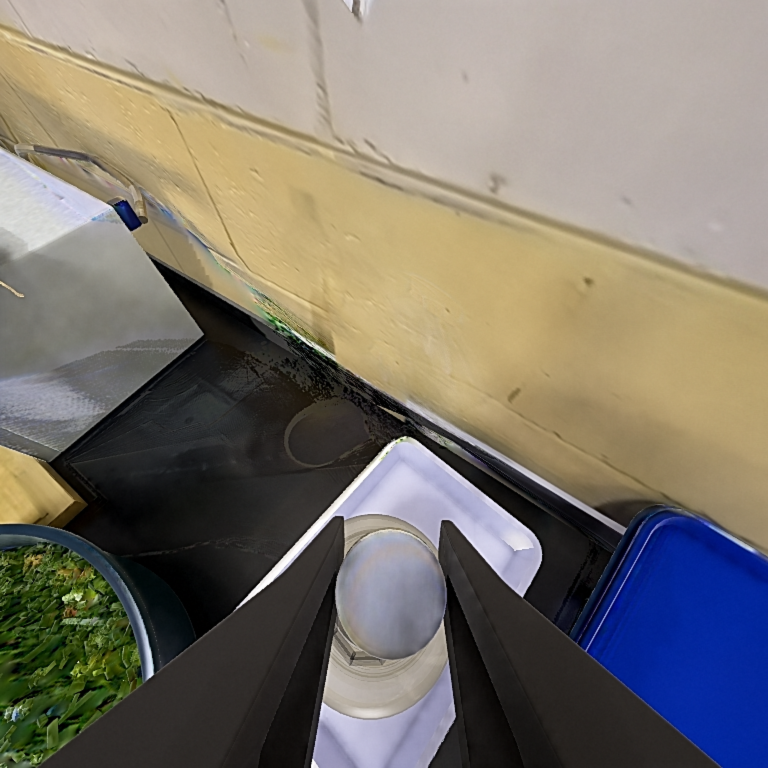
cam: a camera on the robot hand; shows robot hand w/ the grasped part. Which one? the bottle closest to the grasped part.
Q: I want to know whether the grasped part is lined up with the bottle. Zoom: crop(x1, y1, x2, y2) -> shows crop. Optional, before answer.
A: crop(260, 460, 480, 680)
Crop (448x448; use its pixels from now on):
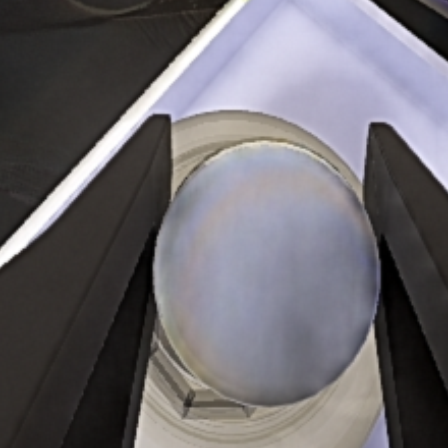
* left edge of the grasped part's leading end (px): (158, 253)

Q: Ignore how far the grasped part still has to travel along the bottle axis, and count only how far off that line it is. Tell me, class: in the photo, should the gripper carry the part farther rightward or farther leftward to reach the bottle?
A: It should carry it farther leftward.

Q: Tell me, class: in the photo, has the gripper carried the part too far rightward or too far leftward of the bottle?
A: It has carried it too far rightward.
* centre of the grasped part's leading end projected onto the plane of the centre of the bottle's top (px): (264, 253)

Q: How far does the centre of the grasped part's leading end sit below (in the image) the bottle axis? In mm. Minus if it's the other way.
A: -9.1

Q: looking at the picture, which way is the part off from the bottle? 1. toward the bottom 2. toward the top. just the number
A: 2
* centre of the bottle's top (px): (216, 320)
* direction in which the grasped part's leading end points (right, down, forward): [0.01, 0.45, 0.89]
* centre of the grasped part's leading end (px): (265, 253)

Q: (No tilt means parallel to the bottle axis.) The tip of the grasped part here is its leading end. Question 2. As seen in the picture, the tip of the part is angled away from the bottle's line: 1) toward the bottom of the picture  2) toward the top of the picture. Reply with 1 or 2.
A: 2
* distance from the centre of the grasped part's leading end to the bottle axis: 11.8 mm
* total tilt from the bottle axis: 4 deg
